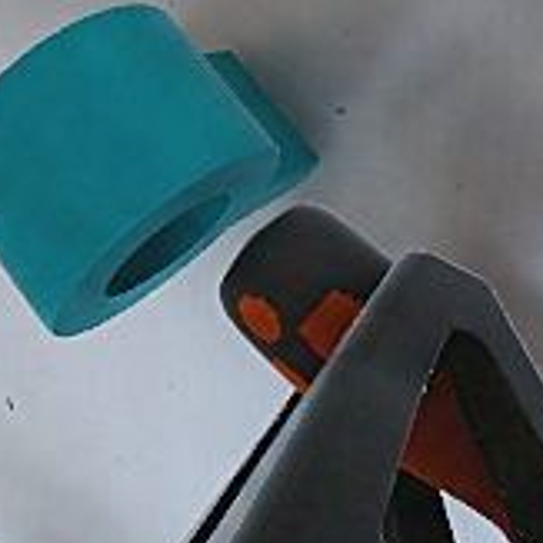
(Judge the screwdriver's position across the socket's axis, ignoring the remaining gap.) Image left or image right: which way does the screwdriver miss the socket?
Image right
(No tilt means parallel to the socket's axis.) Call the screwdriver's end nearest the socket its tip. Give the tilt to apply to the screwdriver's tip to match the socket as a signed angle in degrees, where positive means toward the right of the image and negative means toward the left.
+8°
